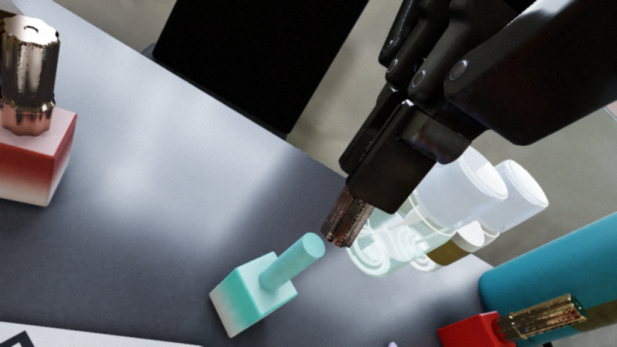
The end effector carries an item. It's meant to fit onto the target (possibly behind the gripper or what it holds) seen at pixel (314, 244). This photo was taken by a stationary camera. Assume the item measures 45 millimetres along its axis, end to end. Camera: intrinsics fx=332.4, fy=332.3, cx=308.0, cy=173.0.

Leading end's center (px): [336, 235]
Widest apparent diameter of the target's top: 28 px
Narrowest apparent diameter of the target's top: 19 px
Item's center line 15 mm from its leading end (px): [352, 208]
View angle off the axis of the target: 45.4 degrees
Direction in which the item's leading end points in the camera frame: [-0.42, 0.83, 0.37]
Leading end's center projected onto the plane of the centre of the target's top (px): [325, 244]
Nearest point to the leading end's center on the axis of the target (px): [325, 236]

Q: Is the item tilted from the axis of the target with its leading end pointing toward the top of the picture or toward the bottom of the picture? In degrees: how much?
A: Down, 18.4 degrees

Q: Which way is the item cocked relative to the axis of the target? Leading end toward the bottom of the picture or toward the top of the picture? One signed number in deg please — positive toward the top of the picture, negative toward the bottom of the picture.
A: -18.4

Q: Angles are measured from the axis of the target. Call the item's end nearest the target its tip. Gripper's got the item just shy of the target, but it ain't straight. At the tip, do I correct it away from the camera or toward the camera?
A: Away

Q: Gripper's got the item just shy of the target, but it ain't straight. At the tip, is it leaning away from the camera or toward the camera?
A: Toward

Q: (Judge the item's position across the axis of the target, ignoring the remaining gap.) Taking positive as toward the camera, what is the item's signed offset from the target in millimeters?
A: -5.8 mm

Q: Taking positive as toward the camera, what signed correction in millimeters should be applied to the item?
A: +5.8 mm
